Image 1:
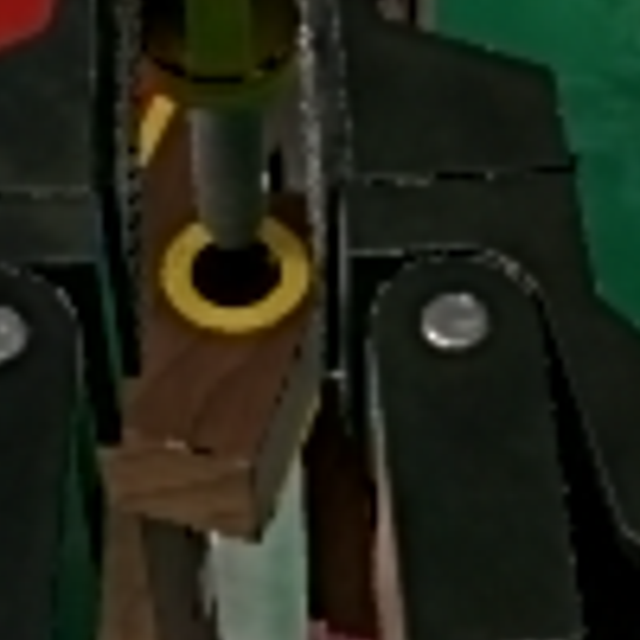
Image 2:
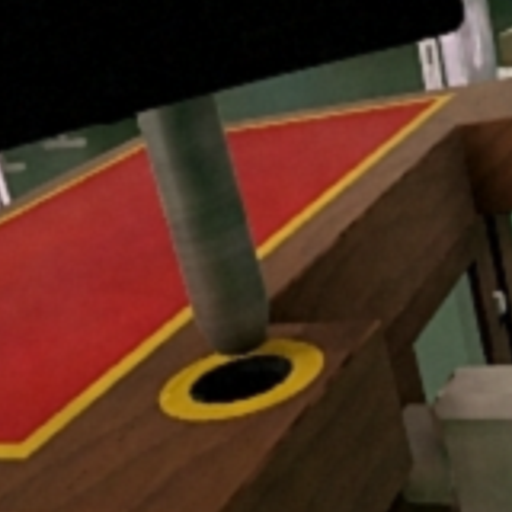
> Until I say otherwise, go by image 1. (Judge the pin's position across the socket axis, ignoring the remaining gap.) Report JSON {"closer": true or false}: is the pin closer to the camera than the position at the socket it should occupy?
{"closer": false}
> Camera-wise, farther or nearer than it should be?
Farther
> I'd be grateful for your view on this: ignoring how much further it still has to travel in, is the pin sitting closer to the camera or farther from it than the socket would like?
farther
